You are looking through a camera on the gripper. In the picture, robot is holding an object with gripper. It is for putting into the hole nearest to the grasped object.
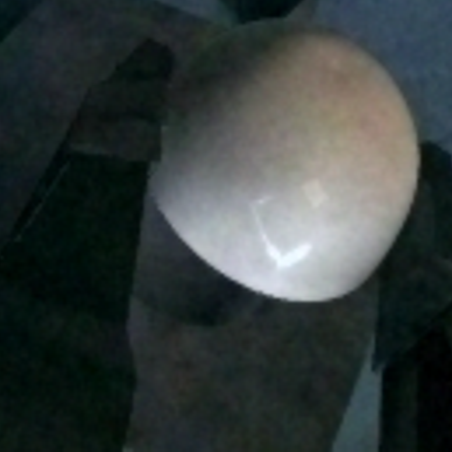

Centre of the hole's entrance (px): (180, 200)
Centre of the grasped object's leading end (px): (263, 179)
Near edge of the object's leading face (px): (179, 245)
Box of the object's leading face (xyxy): [140, 74, 383, 305]
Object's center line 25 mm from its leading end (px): (332, 77)
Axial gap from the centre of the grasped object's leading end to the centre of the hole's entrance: 19.4 mm
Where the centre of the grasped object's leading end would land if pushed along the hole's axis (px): (195, 227)
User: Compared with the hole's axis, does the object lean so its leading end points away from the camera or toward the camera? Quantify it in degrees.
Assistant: Away, 4 deg
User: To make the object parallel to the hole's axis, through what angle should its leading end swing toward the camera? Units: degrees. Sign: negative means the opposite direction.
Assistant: 4
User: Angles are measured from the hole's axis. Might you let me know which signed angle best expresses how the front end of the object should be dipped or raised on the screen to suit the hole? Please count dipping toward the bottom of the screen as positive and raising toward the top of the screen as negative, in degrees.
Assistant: -13°
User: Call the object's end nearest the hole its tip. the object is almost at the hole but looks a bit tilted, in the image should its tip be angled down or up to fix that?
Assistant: its tip should be angled up.
